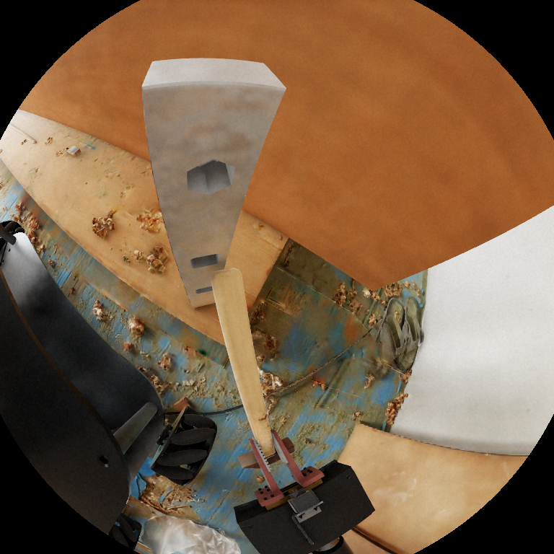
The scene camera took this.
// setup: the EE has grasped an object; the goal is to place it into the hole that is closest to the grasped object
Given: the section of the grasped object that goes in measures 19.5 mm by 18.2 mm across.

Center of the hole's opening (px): [205, 261]
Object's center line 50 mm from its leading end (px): [237, 336]
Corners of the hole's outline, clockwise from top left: [189, 258], [220, 252], [218, 263], [191, 269]
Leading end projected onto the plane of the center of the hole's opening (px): [221, 258]
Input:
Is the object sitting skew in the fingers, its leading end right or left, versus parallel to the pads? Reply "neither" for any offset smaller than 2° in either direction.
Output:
neither
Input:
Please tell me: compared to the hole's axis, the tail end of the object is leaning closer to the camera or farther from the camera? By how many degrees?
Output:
Farther, 27.6°
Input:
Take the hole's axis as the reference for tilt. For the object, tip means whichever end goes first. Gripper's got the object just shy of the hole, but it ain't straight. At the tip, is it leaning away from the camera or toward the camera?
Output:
Toward
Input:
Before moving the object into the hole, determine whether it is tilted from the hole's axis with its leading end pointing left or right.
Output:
Right
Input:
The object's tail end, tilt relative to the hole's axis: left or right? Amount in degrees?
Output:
Left, 3.5°
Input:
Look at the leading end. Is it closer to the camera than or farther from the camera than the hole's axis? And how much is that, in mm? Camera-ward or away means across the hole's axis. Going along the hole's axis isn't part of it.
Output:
Farther, 1.7 mm
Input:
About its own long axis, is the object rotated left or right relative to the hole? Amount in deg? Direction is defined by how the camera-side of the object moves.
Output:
Right, 3.2°
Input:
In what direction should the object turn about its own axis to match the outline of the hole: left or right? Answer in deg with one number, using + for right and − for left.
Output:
-3.2
